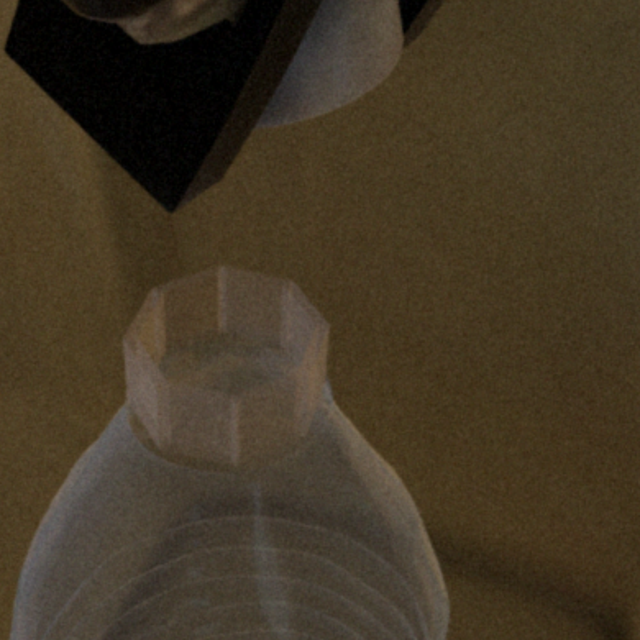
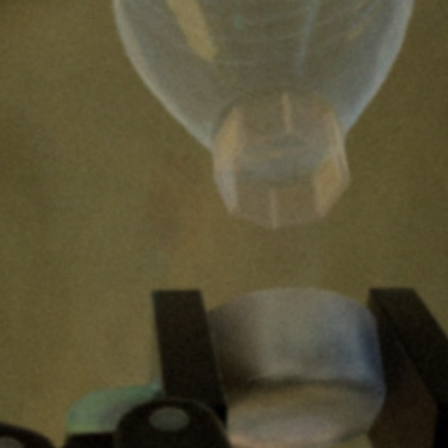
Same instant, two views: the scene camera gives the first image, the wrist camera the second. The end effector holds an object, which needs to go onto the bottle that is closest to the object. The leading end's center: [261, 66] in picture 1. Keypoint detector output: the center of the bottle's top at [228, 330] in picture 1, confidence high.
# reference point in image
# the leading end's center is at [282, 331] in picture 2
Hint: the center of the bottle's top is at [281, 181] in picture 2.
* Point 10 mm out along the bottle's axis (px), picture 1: [228, 265]
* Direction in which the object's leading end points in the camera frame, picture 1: [0.06, 0.82, 0.57]
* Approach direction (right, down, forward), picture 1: [-0.14, 0.76, 0.63]
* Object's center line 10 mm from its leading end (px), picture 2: [288, 392]
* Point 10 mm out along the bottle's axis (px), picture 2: [285, 222]
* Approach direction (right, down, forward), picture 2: [0.01, -0.73, 0.68]
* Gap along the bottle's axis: 35 mm
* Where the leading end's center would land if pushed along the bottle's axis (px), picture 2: [267, 173]
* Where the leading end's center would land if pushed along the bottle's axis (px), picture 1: [255, 325]

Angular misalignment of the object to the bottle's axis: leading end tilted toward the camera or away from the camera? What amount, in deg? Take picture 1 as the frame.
6° toward

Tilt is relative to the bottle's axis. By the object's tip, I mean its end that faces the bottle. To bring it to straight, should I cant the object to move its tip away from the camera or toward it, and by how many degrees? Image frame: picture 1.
Tip away from the camera, 6°

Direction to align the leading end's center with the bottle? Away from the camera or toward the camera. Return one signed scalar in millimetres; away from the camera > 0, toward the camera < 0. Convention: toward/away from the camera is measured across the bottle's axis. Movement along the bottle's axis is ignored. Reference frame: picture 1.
-1

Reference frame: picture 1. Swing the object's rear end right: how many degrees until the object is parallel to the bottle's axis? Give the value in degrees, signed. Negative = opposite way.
11

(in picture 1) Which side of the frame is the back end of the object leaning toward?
Left
